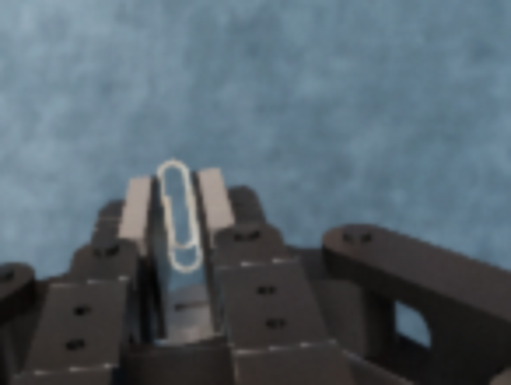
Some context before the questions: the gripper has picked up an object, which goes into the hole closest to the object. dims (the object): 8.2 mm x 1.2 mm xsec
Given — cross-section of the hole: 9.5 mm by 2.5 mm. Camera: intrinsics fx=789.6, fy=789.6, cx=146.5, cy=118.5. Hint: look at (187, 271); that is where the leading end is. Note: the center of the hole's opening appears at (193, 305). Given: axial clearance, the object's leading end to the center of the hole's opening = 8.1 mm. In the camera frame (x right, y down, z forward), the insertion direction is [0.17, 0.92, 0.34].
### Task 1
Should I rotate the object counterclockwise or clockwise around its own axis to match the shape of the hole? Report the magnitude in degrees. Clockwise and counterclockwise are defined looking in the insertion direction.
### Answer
Can't tell exactly from this view: somewhere between 34.0° clockwise and 8.0° counterclockwise. A closer look or another angle would help.
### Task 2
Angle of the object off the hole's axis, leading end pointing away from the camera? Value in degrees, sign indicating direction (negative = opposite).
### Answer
-3.6
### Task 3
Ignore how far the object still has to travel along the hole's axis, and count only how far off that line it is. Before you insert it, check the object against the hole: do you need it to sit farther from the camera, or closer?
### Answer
Closer
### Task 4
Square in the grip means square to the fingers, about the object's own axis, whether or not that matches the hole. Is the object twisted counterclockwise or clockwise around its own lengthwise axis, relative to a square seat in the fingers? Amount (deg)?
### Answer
Hard to tell from this view: somewhere between 14.0° clockwise and 28.0° counterclockwise. A closer look or another angle would help.
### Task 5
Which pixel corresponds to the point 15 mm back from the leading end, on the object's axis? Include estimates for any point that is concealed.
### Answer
(180, 214)
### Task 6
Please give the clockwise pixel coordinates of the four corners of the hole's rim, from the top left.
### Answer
(173, 304), (212, 299), (213, 305), (174, 310)
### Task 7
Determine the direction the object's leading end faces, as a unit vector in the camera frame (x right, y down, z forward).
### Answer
[0.13, 0.95, 0.28]
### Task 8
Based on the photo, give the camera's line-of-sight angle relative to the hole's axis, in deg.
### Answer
56.3
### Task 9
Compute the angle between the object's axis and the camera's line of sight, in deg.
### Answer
62.3
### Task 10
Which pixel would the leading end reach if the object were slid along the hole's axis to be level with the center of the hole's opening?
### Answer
(192, 299)
